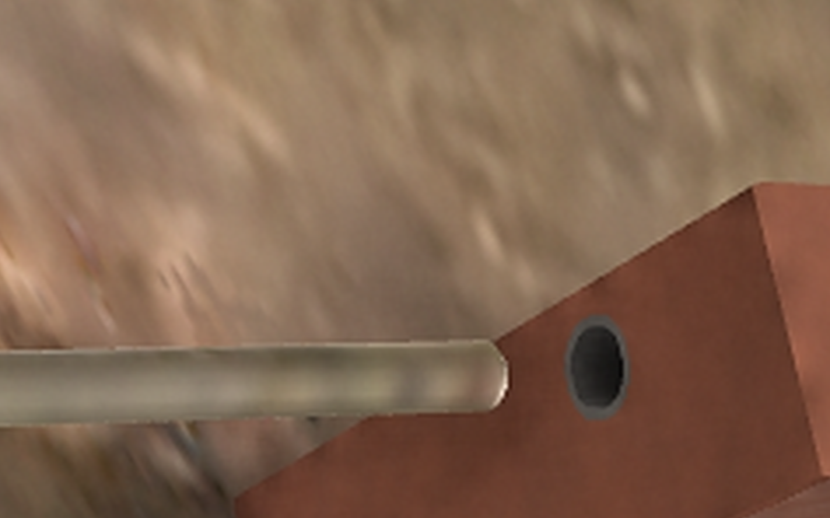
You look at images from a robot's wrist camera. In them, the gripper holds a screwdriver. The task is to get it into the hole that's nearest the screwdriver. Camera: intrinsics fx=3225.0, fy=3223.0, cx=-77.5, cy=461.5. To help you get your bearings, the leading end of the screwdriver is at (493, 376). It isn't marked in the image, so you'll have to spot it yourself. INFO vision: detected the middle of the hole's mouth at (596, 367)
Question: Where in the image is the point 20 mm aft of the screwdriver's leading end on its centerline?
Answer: (271, 376)
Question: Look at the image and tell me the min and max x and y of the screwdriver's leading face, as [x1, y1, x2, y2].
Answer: [474, 340, 513, 411]
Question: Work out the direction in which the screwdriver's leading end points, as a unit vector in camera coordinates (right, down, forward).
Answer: [0.92, -0.01, 0.39]
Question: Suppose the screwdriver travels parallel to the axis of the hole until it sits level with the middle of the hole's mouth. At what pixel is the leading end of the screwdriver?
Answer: (547, 376)
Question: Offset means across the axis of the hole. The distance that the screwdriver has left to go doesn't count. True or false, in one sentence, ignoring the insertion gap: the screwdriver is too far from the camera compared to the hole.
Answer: True, it is too far from the camera.
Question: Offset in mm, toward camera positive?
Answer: -6.1 mm
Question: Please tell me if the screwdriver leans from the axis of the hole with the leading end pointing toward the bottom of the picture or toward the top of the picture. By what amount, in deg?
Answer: 0°
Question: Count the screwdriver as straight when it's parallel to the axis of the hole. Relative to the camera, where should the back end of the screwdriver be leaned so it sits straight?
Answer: Toward the camera
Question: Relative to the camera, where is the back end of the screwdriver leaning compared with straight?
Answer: Away from the camera
